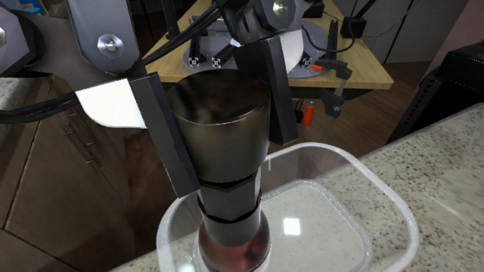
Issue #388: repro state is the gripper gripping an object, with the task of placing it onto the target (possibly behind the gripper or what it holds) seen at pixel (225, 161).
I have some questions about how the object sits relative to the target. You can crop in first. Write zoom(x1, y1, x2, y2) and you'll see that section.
zoom(140, 60, 320, 240)
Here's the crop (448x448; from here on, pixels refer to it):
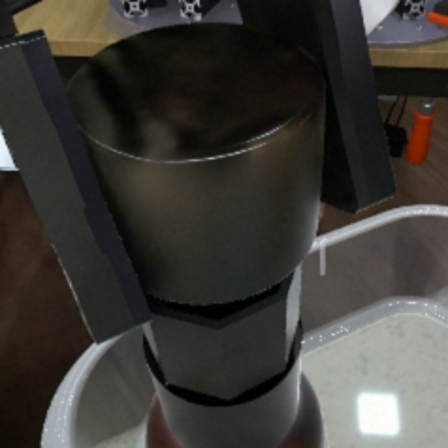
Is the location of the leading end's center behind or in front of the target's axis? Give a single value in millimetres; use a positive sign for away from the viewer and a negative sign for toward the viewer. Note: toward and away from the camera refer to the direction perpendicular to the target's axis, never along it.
3.3
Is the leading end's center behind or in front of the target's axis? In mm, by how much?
Behind, 3.3 mm
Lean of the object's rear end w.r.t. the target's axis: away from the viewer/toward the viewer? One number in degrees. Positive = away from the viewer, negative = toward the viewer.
1
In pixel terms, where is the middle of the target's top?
(213, 251)
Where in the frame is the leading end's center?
(211, 217)
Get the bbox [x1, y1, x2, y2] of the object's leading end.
[104, 151, 318, 306]
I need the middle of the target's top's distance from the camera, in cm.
8.7 cm
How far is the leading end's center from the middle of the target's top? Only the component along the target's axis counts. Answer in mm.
4.5 mm
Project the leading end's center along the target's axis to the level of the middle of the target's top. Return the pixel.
(213, 236)
